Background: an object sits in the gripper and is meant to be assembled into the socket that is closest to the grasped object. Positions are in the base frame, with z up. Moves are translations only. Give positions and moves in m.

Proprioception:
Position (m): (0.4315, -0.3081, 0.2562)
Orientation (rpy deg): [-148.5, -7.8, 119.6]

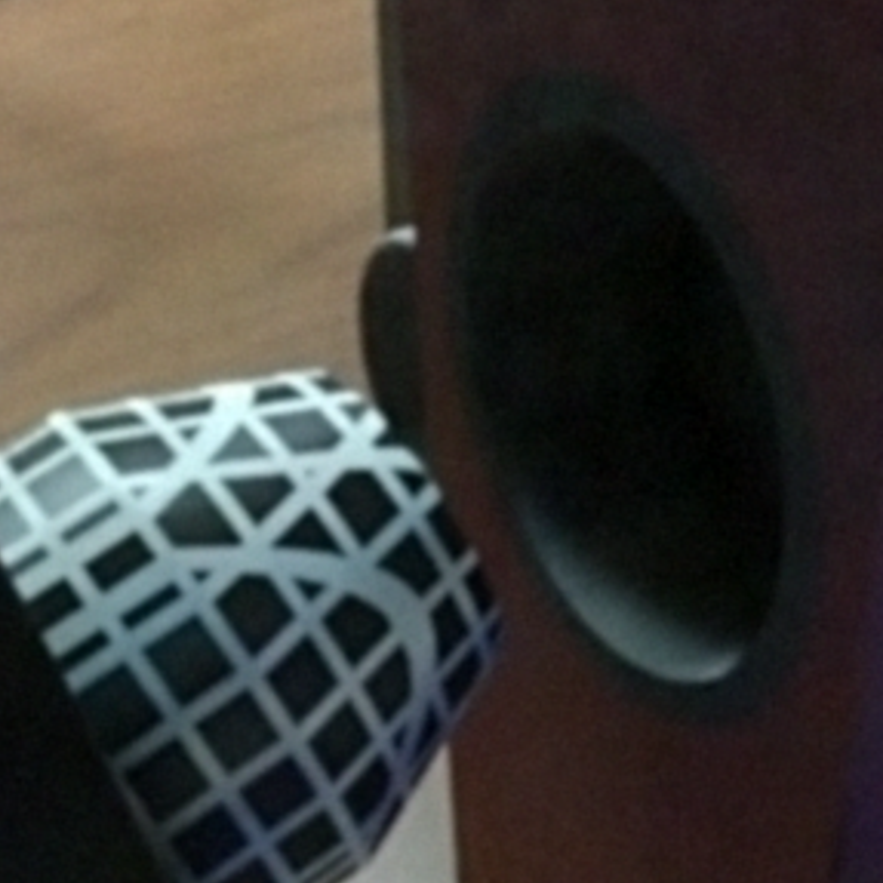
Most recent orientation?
[-148.5, -7.8, 119.6]
